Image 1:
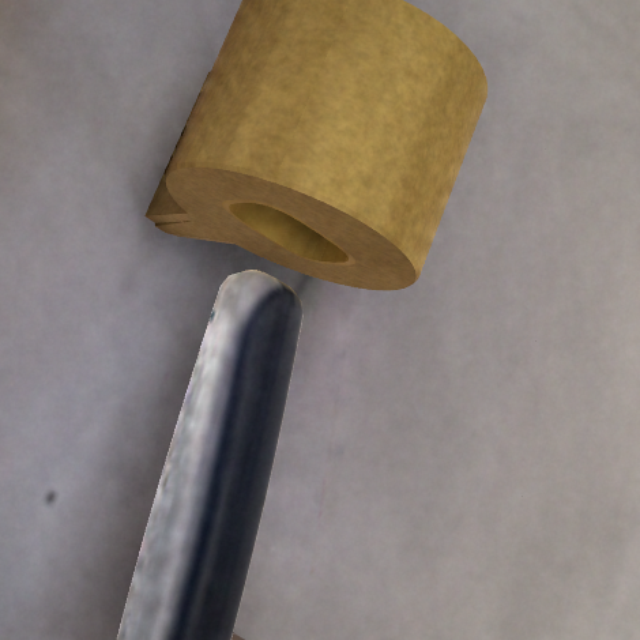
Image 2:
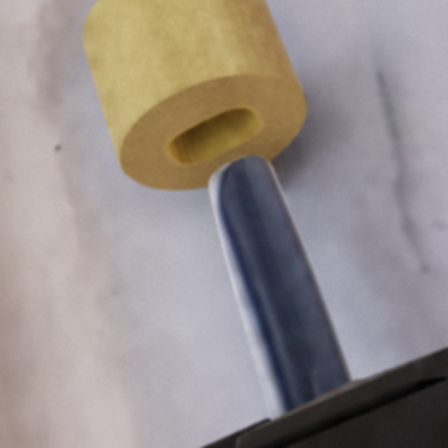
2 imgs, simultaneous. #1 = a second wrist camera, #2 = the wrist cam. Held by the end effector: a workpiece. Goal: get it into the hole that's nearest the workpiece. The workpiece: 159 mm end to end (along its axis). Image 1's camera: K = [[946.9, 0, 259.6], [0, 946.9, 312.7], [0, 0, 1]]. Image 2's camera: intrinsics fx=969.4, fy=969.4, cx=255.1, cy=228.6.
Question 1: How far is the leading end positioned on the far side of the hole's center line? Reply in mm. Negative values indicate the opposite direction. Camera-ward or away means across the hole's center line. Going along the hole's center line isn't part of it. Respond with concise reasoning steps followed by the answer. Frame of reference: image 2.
Image 2: leading end at [236, 166], hole at [214, 136]
Image 1: leading end at [268, 278], hole at [289, 233]
Let g be the gap along the axis, d the offset away from image 2's camera, and s the offset to the right in image 2
s ≈ 2.0 mm
In image 2 it looks 6.6 mm out along the axis: 0.85 g + 0.52 d = 6.6
In image 1 it looks -0.3 mm across the axis (right is positive): -0.73 d + 0.69 s = -0.3
Solving: g = 6.4 mm, d = 2.3 mm
So: 2.3

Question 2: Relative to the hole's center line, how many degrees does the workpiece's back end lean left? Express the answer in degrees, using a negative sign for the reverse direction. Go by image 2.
1

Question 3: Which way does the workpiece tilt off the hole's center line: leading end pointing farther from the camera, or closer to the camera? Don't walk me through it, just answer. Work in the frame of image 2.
farther

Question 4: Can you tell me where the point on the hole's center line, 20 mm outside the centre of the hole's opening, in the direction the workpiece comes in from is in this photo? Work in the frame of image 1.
[233, 368]

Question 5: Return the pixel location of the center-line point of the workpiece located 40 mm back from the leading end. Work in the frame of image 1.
[191, 567]

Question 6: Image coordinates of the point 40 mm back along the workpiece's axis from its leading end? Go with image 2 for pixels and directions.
[295, 344]

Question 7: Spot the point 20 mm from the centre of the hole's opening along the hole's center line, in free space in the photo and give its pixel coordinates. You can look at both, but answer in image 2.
[247, 227]

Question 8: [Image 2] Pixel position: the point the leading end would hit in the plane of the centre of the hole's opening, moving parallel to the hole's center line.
[226, 139]

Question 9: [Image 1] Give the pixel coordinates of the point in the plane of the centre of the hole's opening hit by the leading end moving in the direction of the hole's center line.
[284, 238]

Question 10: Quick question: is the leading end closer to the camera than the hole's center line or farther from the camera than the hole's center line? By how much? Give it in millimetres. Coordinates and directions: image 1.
farther, 3.1 mm

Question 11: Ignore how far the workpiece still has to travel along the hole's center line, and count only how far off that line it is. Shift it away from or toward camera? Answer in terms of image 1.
Toward
